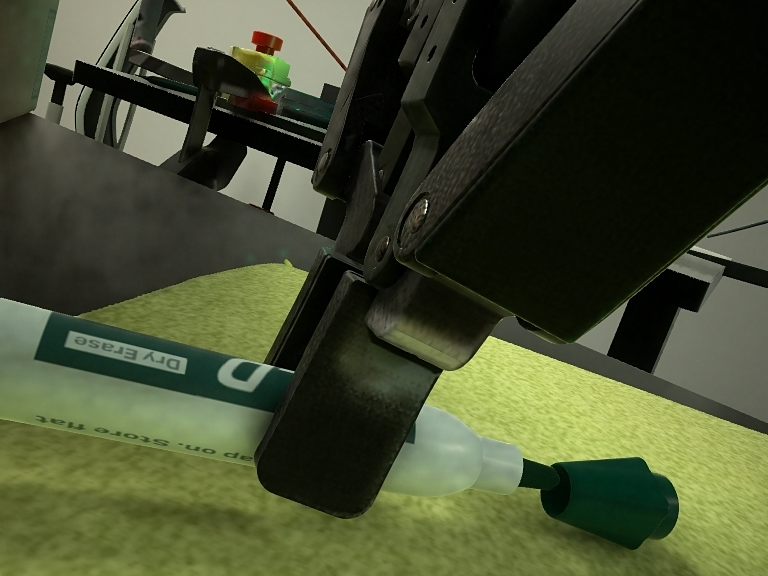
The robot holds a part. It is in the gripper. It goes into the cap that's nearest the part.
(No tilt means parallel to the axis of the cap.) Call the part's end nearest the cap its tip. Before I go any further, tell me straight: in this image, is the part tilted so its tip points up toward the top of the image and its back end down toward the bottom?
No

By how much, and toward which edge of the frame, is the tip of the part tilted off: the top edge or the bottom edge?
2° toward the bottom edge

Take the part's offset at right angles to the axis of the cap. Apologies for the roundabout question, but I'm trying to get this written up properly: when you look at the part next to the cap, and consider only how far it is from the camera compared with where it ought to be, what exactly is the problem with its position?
It's too close to the camera

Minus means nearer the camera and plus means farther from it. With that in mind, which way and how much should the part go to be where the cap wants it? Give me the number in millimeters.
+12 mm

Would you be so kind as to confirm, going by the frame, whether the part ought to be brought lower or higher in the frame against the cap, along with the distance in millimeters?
Lower, 2 mm

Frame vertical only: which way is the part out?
Toward the top
